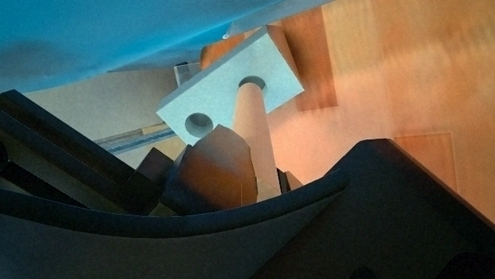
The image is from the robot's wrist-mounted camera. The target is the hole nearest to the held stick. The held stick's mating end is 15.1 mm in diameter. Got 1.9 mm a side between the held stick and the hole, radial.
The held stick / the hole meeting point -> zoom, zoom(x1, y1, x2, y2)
zoom(160, 30, 300, 170)
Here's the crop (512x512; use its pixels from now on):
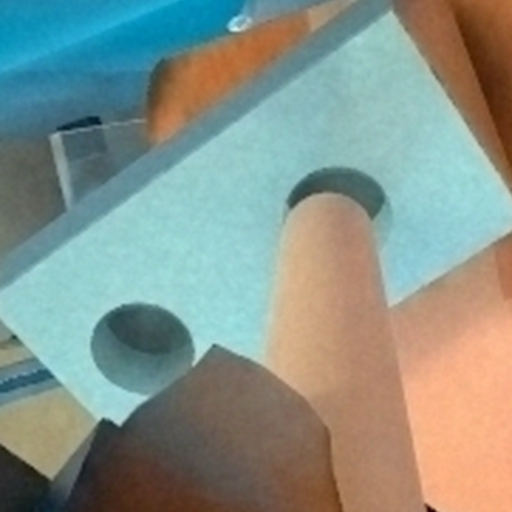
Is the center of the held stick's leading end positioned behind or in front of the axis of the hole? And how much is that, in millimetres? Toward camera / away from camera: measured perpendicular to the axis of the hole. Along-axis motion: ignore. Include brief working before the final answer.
Leading end at (328, 238), hole at (337, 219)
Gap along the axis ≈ 12.0 mm
Pushed straight in, it lands at (326, 210)
Its miss has a component of 10.2 px toward the viewer
Scale that way ≈ 5.51 px/mm
Offset = 10.2 / 5.51 = 1.9 mm
Answer: In front, 1.9 mm
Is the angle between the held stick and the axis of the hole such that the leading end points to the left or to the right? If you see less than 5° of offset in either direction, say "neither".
neither
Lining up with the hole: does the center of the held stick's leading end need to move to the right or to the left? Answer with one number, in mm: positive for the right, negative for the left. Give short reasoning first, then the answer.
Leading end at (328, 238), hole at (337, 219)
Gap along the axis ≈ 12.0 mm
Pushed straight in, it lands at (326, 210)
Its miss has a component of 10.2 px to the left
Scale that way ≈ 5.84 px/mm
Offset = 10.2 / 5.84 = 1.7 mm
Answer: 1.7
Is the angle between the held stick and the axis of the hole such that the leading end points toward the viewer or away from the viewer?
Away
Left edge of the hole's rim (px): (282, 223)
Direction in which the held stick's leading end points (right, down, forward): [0.00, -0.37, 0.93]
